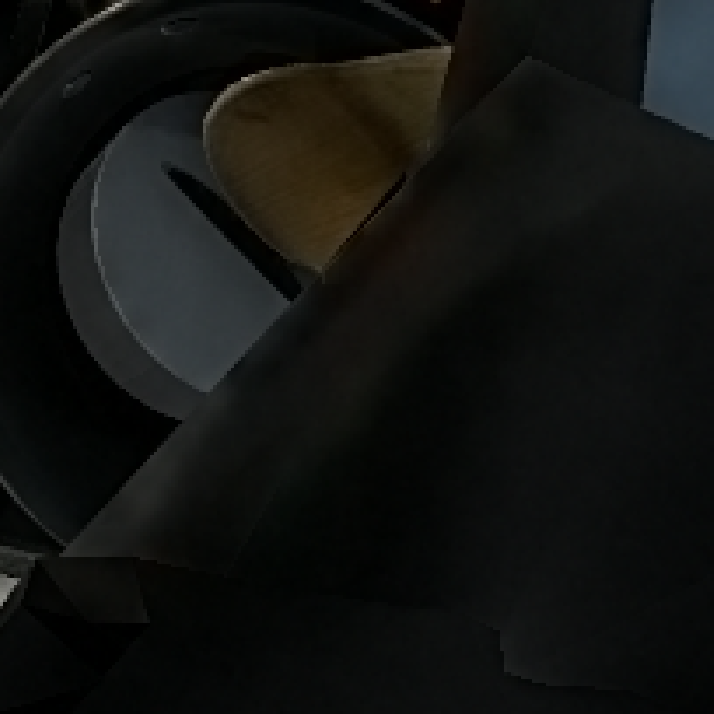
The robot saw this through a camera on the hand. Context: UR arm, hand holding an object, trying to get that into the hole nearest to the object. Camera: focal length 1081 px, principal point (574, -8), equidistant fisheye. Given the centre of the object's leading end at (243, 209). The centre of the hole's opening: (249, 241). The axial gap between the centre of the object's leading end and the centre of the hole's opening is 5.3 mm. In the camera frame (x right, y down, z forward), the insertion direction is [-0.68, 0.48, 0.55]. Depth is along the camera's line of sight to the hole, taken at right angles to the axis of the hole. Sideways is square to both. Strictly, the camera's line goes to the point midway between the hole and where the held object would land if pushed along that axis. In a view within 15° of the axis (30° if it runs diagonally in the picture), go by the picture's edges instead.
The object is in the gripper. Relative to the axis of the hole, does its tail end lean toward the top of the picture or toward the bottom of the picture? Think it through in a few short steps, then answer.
Leading end at (243, 209)
50 mm back along its center line: (353, 163)
If it were straight, that would be at (338, 138)
The difference has a component of 29.1 px toward the bottom of the picture
At about 4.14 px/mm, that's 29.1 / 4.14 = 7.0 mm
Its tail end leans asin(7.0 / 50) = 8° that way, so its leading end points toward the top of the picture
=> Down
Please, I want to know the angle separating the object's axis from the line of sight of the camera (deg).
36 deg
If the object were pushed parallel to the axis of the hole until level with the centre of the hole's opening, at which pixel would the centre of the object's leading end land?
(234, 216)
